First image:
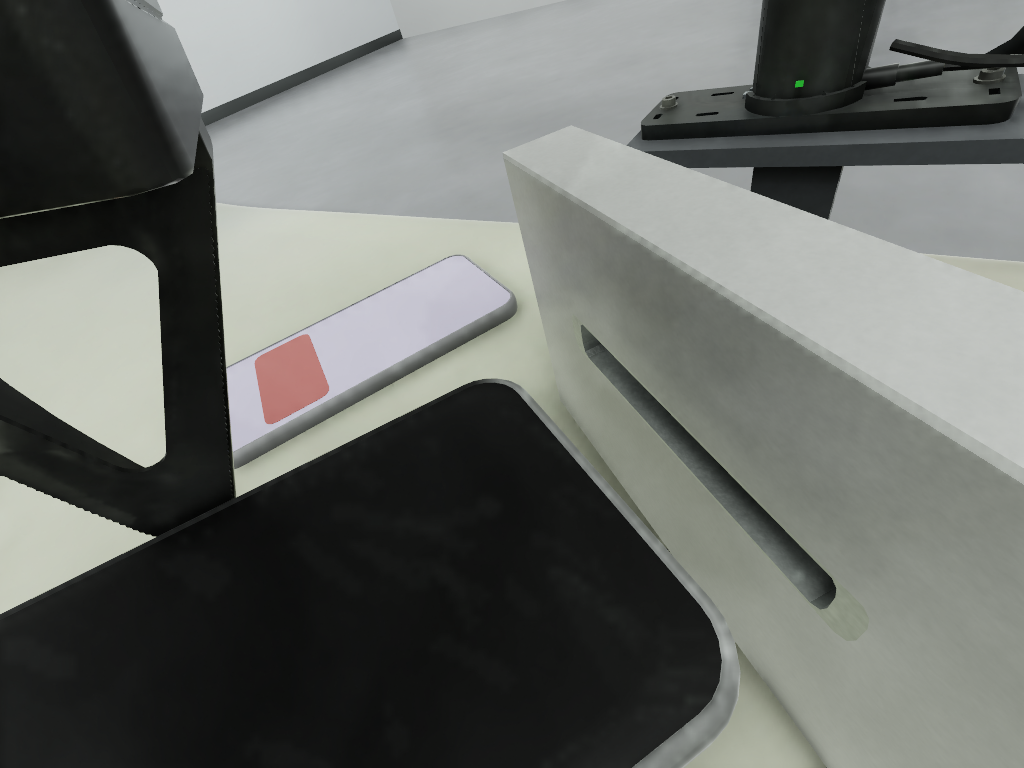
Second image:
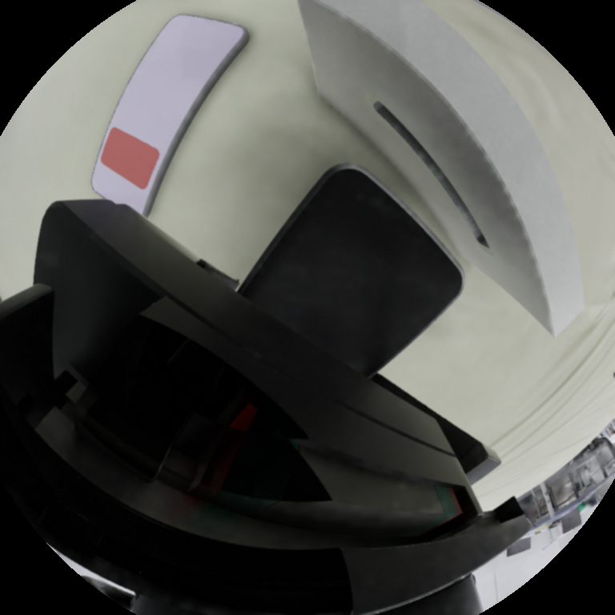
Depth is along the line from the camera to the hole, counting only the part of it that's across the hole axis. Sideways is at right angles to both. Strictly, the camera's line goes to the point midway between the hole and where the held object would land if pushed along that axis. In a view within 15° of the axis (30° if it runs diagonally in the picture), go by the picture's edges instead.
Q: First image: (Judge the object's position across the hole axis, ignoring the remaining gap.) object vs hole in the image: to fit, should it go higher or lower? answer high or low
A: high

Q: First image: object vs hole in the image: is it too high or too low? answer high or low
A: low

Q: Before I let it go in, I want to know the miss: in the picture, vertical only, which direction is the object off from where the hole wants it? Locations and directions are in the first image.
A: Down

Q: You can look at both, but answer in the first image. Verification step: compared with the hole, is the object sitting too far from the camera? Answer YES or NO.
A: NO

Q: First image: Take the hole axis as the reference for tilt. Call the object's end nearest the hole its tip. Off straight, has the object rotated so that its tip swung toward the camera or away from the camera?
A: Away from the camera

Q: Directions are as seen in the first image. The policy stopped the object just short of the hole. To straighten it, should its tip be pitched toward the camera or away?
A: Its tip should be pitched toward the camera.

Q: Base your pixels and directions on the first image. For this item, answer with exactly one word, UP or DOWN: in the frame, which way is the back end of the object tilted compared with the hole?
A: DOWN

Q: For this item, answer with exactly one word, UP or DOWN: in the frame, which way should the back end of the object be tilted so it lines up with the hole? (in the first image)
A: UP
